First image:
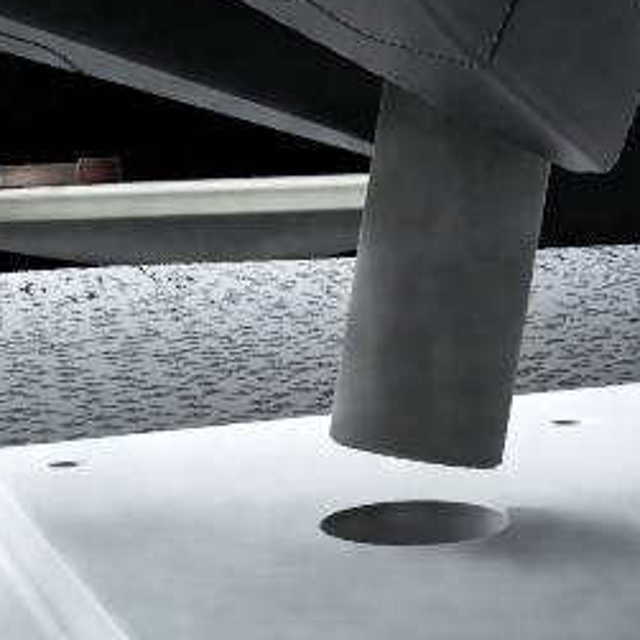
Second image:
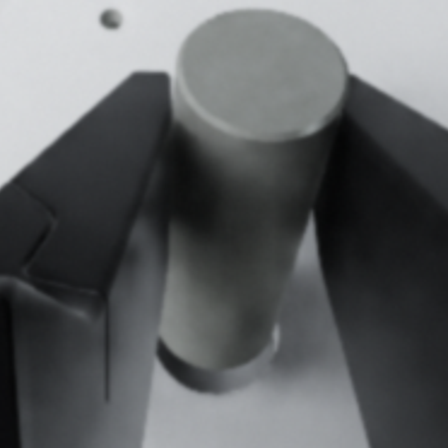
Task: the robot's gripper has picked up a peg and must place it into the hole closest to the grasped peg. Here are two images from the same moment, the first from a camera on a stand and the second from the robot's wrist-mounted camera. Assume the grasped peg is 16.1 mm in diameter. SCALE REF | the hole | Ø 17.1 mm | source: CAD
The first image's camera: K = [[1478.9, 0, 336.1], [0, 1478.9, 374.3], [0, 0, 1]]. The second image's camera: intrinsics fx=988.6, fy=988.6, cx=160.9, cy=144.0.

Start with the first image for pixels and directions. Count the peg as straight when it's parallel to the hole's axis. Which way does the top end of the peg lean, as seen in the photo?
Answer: Right
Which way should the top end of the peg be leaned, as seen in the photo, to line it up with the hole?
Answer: Left
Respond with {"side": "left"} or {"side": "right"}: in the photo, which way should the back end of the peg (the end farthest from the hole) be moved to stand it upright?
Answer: {"side": "left"}
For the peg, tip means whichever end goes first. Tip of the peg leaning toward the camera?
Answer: Yes
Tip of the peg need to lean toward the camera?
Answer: No
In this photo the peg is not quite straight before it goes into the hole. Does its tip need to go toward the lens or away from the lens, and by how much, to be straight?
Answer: Away from the lens, 6.1°
